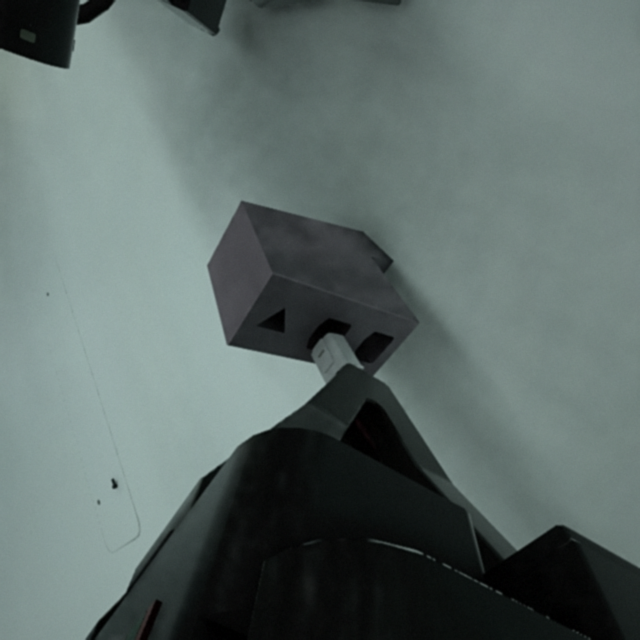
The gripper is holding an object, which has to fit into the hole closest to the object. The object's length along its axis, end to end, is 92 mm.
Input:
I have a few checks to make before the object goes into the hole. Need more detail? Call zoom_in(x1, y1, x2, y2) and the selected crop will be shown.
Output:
zoom_in(280, 300, 380, 400)
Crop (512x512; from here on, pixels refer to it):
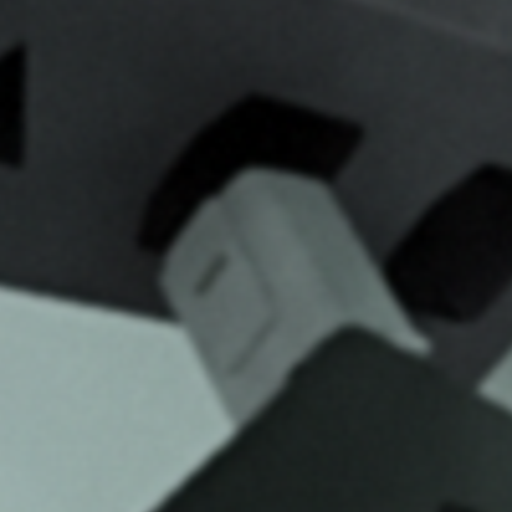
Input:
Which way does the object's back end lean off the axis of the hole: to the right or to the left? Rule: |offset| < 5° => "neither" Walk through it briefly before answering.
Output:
Leading end at (237, 235)
10 mm back along its center line: (303, 352)
If it were straight, that would be at (294, 352)
The difference has a component of 7.8 px to the right
At about 16.9 px/mm, that's 7.8 / 16.9 = 0.5 mm
Its back end leans asin(0.5 / 10) = 3° that way, so its leading end points to the left
Final answer: neither
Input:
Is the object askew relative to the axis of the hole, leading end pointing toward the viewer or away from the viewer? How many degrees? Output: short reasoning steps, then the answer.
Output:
If it were straight, the object would be seen about 50° from end-on
It's seen about 53° from end-on
Its back end leans 53 - 50 = 3° away from the viewer, so its leading end points toward the viewer
Final answer: Toward, 3°
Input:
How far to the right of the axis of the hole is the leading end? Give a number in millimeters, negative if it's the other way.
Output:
-1.8
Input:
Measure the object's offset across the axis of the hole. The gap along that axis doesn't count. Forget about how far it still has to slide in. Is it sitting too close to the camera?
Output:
No
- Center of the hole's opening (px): (245, 185)
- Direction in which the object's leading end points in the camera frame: [-0.38, -0.66, 0.65]
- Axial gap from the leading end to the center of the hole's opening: 2.2 mm
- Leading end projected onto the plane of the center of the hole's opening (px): (226, 210)
